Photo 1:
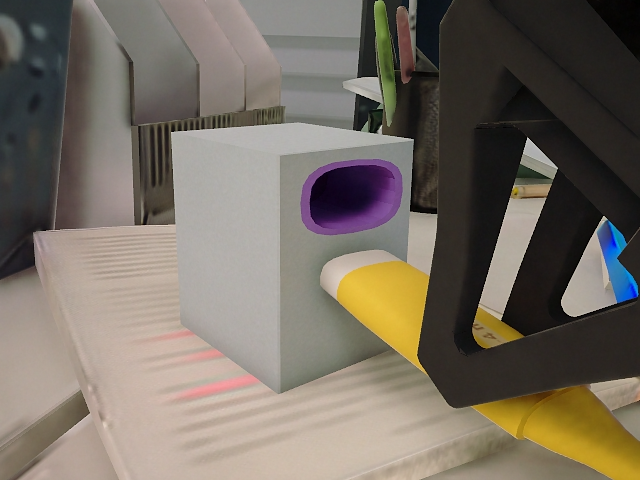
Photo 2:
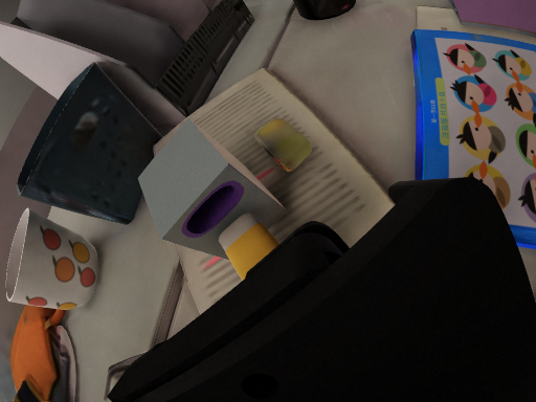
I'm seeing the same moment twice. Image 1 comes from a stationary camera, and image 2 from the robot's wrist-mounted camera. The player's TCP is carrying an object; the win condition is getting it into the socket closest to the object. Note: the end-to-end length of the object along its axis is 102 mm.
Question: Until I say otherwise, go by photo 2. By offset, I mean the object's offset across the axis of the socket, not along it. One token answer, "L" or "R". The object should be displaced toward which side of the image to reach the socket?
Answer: L
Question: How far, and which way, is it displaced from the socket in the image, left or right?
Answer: 5 mm right
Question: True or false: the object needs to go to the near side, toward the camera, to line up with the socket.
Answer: True
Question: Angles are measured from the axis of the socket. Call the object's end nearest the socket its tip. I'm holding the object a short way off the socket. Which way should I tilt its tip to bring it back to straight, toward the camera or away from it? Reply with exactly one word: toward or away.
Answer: away
